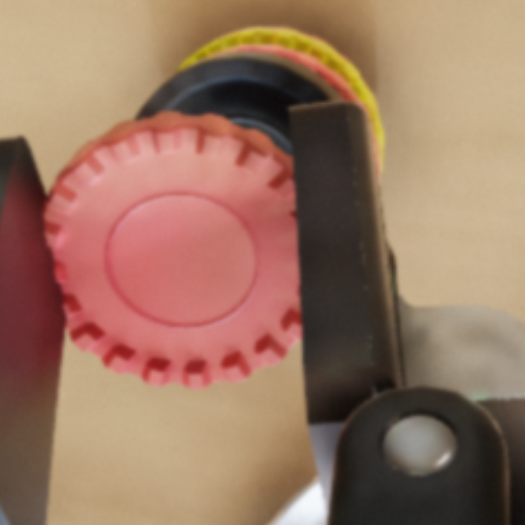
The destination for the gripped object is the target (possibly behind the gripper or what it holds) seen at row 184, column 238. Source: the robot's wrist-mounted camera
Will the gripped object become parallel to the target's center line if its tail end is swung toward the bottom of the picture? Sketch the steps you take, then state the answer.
Leading end at (185, 245)
10 mm back along its center line: (178, 291)
If it were straight, that would be at (159, 273)
The difference has a component of 17.7 px toward the bottom of the picture
At about 9.21 px/mm, that's 17.7 / 9.21 = 1.9 mm
Its tail end leans asin(1.9 / 10) = 11° that way, so its leading end points toward the top of the picture
=> no
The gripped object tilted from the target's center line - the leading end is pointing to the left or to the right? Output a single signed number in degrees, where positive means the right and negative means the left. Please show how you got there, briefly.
Leading end at (185, 245)
10 mm back along its center line: (178, 291)
If it were straight, that would be at (159, 273)
The difference has a component of 17.5 px to the right
At about 9.41 px/mm, that's 17.5 / 9.41 = 1.9 mm
Its tail end leans asin(1.9 / 10) = 11° that way, so its leading end points to the left
=> -11
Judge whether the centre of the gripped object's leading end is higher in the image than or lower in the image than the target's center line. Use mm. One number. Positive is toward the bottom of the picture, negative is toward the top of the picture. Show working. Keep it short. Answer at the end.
Leading end at (185, 245), target at (238, 184)
Gap along the axis ≈ 21.7 mm
Pushed straight on, it lands at (230, 195)
Its miss has a component of 11.8 px toward the bottom of the picture
Scale that way ≈ 7.68 px/mm
Offset = 11.8 / 7.68 = 1.5 mm
=> 1.5
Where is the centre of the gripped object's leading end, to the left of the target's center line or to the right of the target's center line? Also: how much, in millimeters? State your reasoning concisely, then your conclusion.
Leading end at (185, 245), target at (238, 184)
Gap along the axis ≈ 21.7 mm
Pushed straight on, it lands at (230, 195)
Its miss has a component of 8.3 px to the left
Scale that way ≈ 7.73 px/mm
Offset = 8.3 / 7.73 = 1.1 mm
=> 1.1 mm left
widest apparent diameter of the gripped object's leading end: 290 px
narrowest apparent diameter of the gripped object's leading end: 254 px
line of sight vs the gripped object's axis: 29°
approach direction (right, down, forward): [0.24, -0.32, 0.91]
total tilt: 15°
